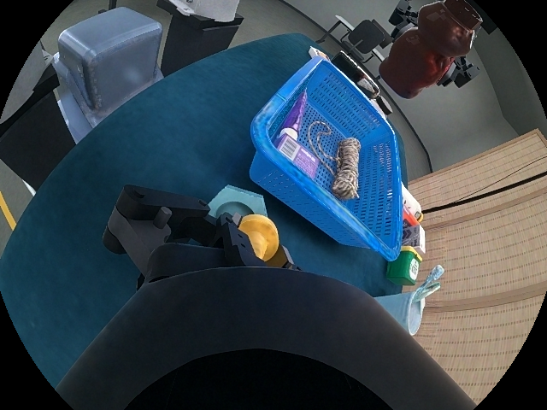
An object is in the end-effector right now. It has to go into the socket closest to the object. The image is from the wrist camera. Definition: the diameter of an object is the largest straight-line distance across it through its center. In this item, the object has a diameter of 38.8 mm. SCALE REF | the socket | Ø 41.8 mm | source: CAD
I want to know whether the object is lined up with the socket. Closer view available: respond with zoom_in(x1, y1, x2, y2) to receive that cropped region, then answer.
zoom_in(160, 150, 330, 320)
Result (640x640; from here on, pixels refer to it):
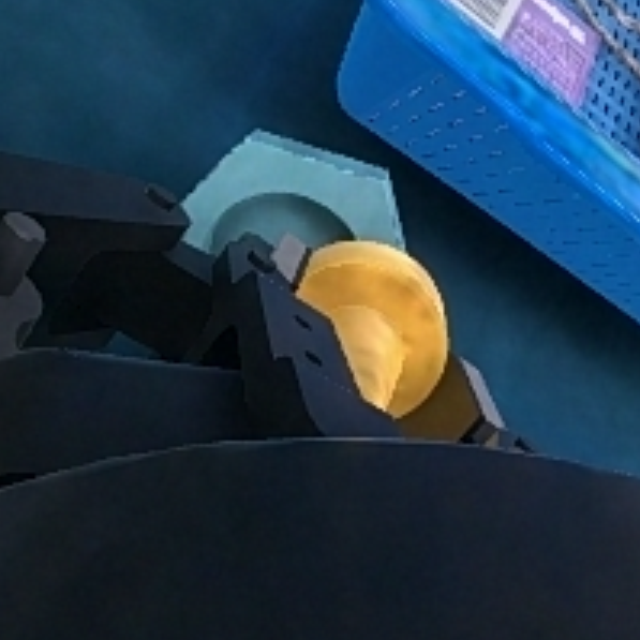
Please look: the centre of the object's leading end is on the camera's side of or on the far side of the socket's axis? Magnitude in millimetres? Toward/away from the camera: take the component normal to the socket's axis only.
0.3 mm to the far side
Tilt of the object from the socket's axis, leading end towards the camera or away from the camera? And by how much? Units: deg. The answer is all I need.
1 degree away
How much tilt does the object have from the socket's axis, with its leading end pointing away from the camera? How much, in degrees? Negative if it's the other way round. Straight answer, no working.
1
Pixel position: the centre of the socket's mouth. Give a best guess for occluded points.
(281, 276)
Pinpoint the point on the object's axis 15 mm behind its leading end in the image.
(356, 344)
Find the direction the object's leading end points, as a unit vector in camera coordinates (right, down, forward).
[-0.03, -0.21, 0.98]
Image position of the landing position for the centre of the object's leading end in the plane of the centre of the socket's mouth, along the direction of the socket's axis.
(362, 304)
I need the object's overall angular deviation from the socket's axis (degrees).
1
